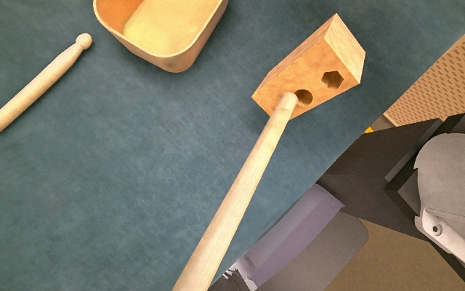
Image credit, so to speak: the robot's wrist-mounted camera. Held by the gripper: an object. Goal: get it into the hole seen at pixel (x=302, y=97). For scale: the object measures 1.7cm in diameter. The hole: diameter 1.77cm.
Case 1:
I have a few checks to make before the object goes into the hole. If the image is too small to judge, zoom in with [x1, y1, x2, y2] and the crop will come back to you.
[230, 60, 330, 160]
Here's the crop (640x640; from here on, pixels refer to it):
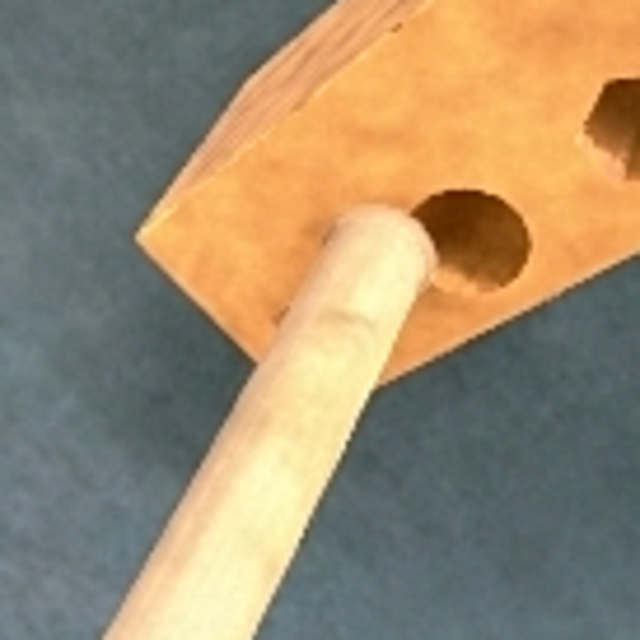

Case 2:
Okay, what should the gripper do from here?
Move the object 0.0105 m to the right and 0.0063 m nearer to the camera. Then slide it straight in.
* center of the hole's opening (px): (465, 243)
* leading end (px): (377, 255)
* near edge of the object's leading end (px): (398, 210)
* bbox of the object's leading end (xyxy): [320, 205, 436, 303]
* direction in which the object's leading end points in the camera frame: [0.46, -0.70, 0.55]
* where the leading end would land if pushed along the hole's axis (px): (381, 248)
